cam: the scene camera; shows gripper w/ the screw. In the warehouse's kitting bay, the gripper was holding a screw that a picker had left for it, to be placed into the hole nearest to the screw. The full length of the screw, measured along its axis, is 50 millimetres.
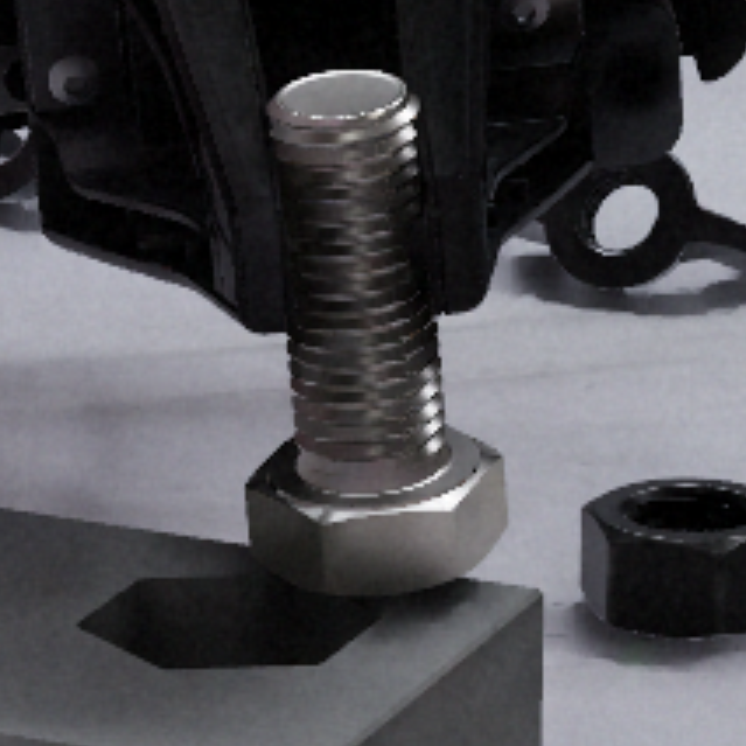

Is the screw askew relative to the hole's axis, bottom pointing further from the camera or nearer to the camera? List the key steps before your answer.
If it were straight, the screw would be seen about 71° from end-on
It's seen about 65° from end-on
Its tail end leans 71 - 65 = 6° nearer to the camera, so its bottom points further from the camera
Answer: Further

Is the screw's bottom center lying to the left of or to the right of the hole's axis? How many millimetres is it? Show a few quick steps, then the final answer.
Bottom at (380, 549), hole at (228, 621)
Gap along the axis ≈ 2.6 mm
Pushed straight in, it lands at (380, 573)
Its miss has a component of 152.0 px to the right
Scale that way ≈ 9.88 px/mm
Offset = 152.0 / 9.88 = 15.4 mm
Answer: Right, 15.4 mm

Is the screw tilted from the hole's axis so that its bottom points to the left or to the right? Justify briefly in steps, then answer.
Bottom at (380, 549)
50 mm back along its center line: (341, 95)
If it were straight, that would be at (382, 77)
The difference has a component of 41.6 px to the left
At about 10.07 px/mm, that's 41.6 / 10.07 = 4.1 mm
Its tail end leans asin(4.1 / 50) = 5° that way, so its bottom points to the right
Answer: Right

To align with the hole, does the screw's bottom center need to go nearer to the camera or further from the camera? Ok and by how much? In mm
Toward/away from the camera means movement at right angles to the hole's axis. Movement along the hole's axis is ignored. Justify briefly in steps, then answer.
Bottom at (380, 549), hole at (228, 621)
Gap along the axis ≈ 2.6 mm
Pushed straight in, it lands at (380, 573)
Its miss has a component of 47.5 px further from the camera
Scale that way ≈ 3.35 px/mm
Offset = 47.5 / 3.35 = 14.2 mm
Answer: Nearer, 14.2 mm
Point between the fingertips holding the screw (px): (359, 257)
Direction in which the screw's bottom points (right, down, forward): [0.11, 0.91, 0.41]
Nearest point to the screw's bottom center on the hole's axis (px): (228, 596)
